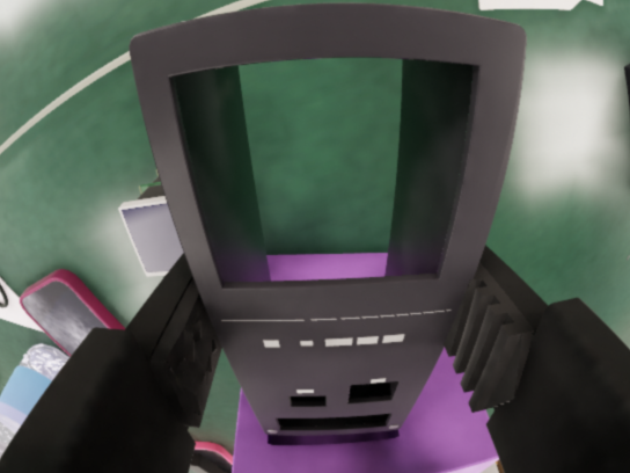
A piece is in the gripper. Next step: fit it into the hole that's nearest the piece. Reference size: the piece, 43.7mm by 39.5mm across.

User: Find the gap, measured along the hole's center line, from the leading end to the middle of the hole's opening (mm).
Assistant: 6

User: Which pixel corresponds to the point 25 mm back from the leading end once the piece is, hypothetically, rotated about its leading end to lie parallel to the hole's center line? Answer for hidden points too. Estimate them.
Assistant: [336, 323]

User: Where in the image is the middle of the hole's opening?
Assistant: [329, 384]

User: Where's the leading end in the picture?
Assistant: [330, 373]

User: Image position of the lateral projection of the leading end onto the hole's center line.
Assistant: [331, 374]

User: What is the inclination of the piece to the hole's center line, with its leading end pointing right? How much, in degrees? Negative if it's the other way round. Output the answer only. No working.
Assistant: +3

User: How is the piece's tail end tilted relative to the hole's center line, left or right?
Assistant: Left

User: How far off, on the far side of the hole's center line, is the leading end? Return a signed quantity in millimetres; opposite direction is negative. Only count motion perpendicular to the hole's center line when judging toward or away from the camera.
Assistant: +1

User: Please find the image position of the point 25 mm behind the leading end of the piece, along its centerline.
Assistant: [331, 328]

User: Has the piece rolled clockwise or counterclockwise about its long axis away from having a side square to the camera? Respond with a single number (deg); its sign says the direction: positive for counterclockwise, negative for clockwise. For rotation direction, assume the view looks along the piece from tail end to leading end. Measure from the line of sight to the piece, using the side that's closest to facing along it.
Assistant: +3

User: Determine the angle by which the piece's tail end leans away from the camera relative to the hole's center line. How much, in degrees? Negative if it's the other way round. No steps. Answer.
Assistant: -4

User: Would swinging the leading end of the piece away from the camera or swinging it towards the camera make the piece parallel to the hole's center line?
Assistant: Towards

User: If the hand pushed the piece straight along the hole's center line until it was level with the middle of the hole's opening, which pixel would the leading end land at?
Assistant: [329, 382]

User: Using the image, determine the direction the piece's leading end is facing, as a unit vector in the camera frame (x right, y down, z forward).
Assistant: [0.07, 0.80, 0.59]

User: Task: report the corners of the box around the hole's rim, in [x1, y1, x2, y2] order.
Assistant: [267, 332, 399, 445]

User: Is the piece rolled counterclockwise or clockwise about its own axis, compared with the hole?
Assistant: Clockwise

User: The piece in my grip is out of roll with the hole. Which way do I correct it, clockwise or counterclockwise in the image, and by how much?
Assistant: Counterclockwise, by 2°.
